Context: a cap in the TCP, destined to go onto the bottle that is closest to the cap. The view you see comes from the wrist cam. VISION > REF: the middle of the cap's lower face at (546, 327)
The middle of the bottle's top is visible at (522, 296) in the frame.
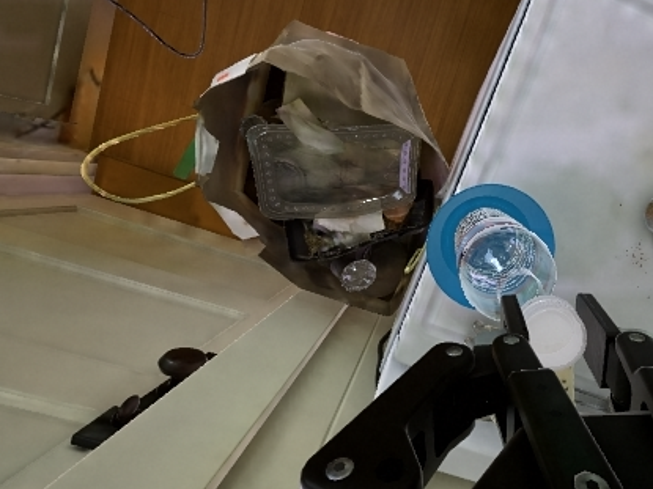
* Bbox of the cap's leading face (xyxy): [513, 295, 579, 358]
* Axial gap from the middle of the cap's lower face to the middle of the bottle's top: 41.9 mm
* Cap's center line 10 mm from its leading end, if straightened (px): (552, 336)
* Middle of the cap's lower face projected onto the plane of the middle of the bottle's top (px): (525, 297)
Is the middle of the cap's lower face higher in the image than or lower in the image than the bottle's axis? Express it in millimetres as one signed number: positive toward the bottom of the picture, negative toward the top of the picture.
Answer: 0.7
